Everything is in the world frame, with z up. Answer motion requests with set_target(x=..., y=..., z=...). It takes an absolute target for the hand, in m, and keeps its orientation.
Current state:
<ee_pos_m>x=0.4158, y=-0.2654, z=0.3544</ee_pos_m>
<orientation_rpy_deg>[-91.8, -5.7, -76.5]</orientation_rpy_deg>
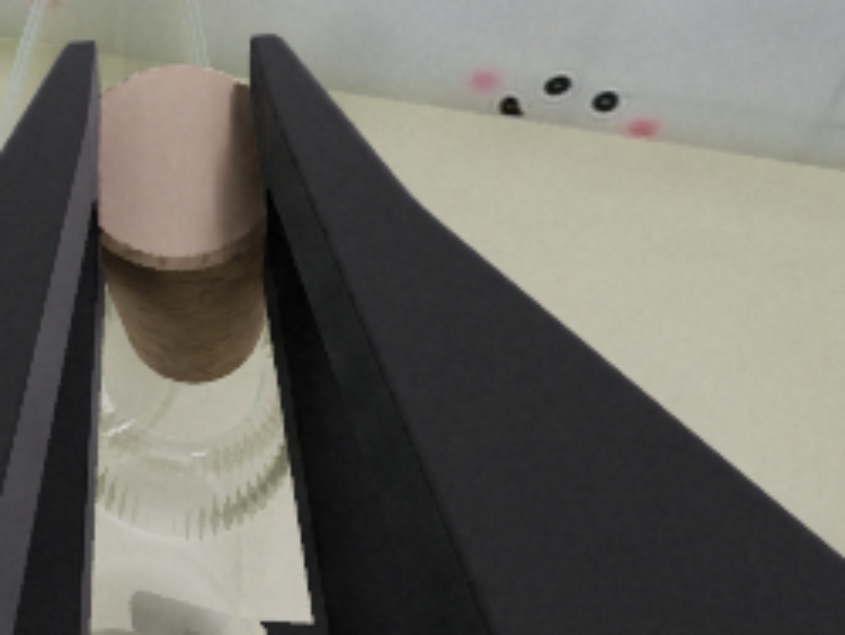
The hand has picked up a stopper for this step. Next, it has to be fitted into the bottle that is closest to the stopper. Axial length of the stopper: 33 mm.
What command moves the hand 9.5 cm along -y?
set_target(x=0.4158, y=-0.3604, z=0.3544)
